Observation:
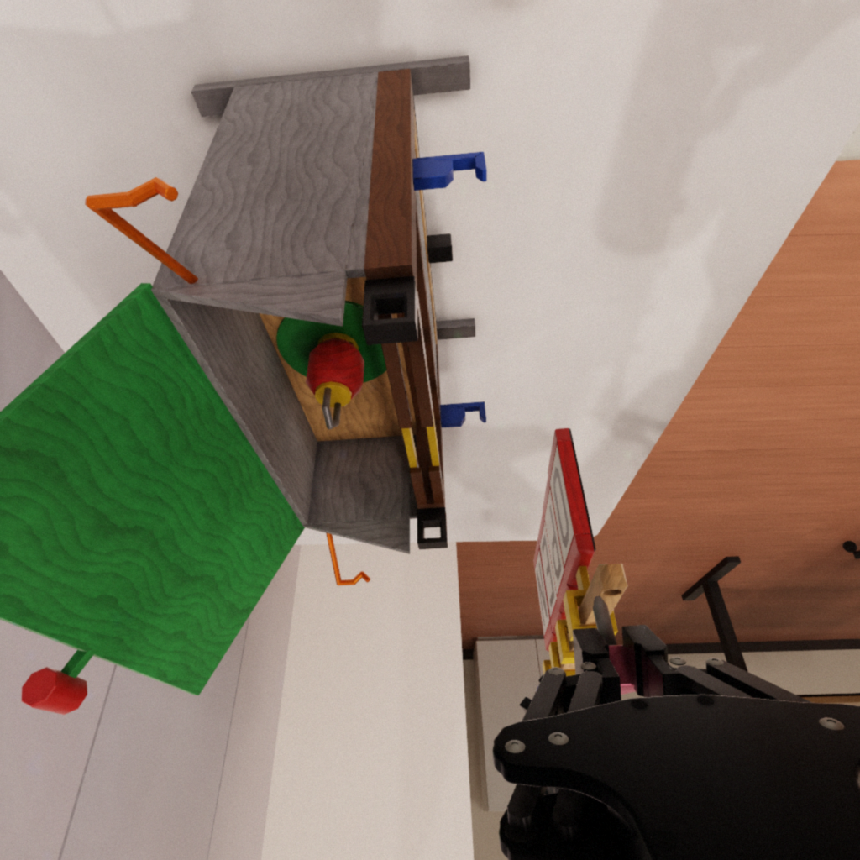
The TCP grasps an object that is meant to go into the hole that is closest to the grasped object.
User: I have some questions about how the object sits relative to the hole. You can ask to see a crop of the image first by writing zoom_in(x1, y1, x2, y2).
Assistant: zoom_in(520, 570, 650, 700)
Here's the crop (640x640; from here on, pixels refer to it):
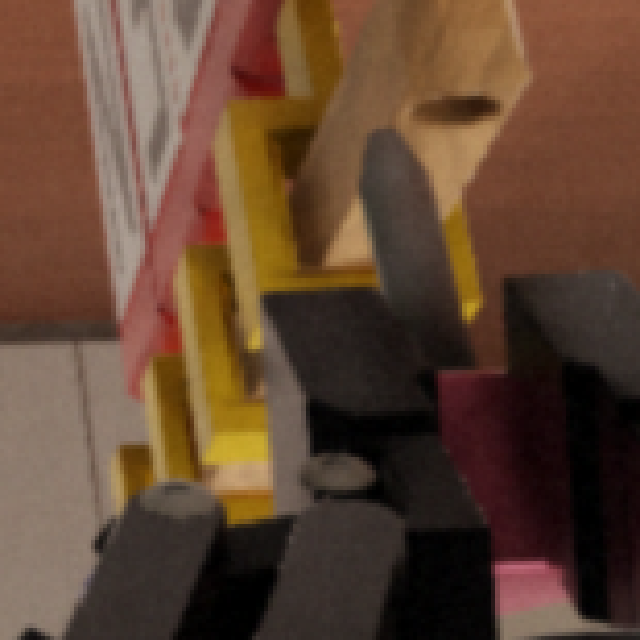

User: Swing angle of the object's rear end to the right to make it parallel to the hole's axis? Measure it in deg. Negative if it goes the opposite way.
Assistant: -2

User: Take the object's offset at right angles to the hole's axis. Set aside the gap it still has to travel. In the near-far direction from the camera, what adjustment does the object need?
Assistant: Move it farther from the camera.

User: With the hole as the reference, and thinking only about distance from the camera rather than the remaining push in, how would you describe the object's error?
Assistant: Closer to the camera than the target

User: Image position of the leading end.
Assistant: [382, 131]

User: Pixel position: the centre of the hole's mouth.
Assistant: [455, 110]

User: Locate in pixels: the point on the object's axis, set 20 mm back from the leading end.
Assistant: [447, 410]

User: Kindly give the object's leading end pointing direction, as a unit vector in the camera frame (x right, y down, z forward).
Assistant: [-0.04, -0.78, 0.62]

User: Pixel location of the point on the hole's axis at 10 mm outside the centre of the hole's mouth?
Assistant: [484, 244]

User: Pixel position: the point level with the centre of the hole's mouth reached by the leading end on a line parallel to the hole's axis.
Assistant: [375, 100]

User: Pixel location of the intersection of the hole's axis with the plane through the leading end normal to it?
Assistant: [461, 140]
